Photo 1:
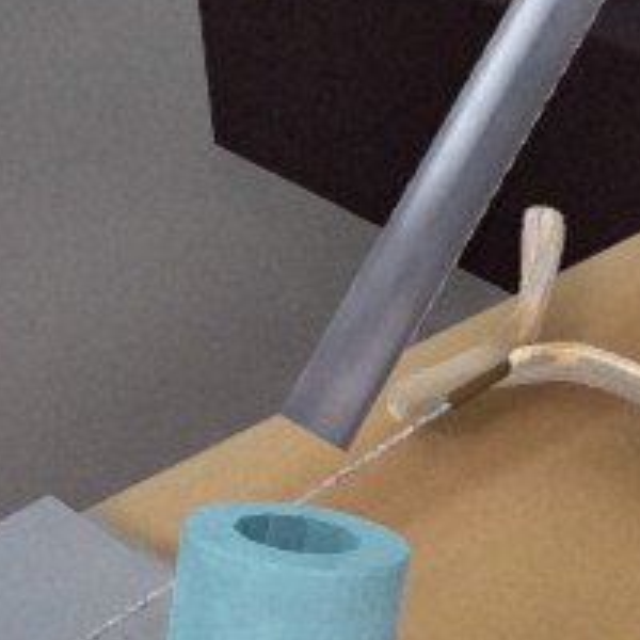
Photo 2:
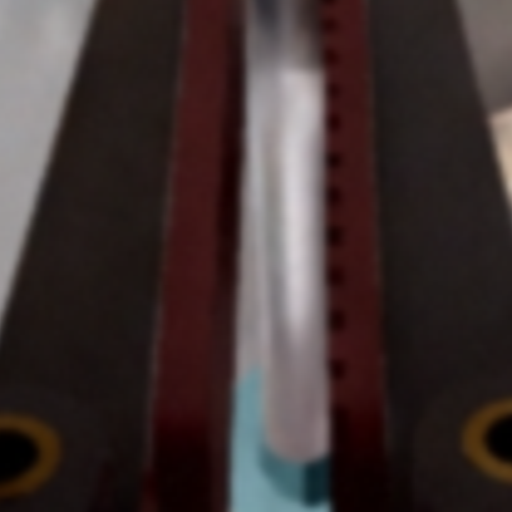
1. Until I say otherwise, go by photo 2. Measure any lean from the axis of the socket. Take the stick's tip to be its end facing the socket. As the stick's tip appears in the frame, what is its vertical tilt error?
Tip tilted down

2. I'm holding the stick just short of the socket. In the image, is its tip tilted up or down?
Down

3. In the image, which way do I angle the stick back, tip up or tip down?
Tip up

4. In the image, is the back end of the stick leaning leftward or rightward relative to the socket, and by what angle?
Rightward, 8°

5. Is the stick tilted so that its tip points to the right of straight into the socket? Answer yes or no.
no
